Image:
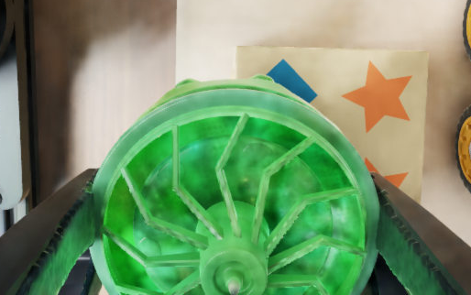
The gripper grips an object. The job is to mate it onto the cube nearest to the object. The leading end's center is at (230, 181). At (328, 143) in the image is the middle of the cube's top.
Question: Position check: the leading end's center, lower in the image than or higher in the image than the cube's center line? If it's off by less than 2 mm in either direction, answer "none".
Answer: lower
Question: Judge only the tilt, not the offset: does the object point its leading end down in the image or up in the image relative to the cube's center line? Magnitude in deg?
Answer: 8° up
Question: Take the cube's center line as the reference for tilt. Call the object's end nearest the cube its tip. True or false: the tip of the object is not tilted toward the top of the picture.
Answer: False
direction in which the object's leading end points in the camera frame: [0.04, -0.21, 0.98]
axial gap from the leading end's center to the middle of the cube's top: 21 mm
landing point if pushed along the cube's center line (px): (229, 158)
